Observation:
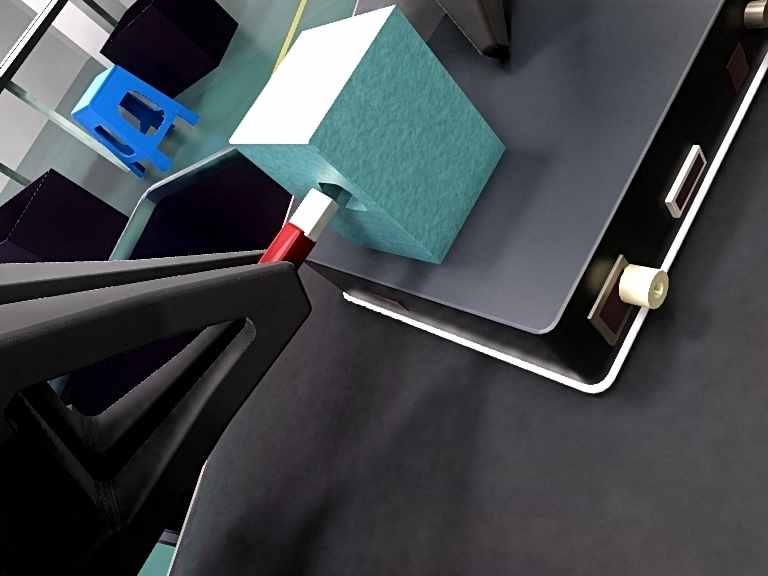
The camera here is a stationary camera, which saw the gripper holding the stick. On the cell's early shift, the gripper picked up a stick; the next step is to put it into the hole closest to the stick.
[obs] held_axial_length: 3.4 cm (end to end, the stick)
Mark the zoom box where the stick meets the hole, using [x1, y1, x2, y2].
[260, 120, 410, 270]
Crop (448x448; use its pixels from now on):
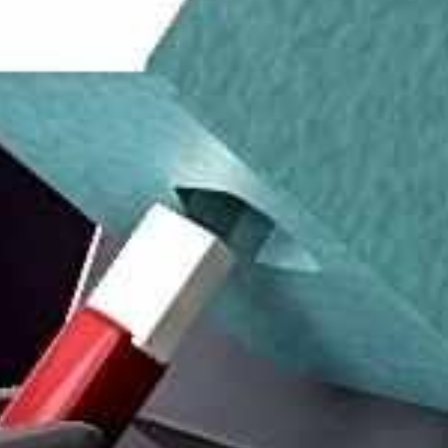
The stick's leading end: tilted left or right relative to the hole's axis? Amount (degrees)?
right, 3 deg
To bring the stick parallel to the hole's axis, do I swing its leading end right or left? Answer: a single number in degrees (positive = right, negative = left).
-3
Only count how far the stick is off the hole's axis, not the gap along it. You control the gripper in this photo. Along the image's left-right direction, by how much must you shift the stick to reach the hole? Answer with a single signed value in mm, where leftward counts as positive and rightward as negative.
-3.2 mm
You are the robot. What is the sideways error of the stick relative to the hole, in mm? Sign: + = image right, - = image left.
-3.2 mm
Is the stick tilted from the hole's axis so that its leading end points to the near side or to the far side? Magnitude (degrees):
near side, 10 deg
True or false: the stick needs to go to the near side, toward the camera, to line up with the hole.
True
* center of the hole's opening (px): (246, 229)
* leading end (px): (198, 228)
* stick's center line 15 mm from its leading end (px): (90, 384)
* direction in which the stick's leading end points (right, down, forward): [0.56, -0.83, 0.02]
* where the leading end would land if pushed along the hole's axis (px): (205, 216)
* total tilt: 10 deg
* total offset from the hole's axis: 4.5 mm
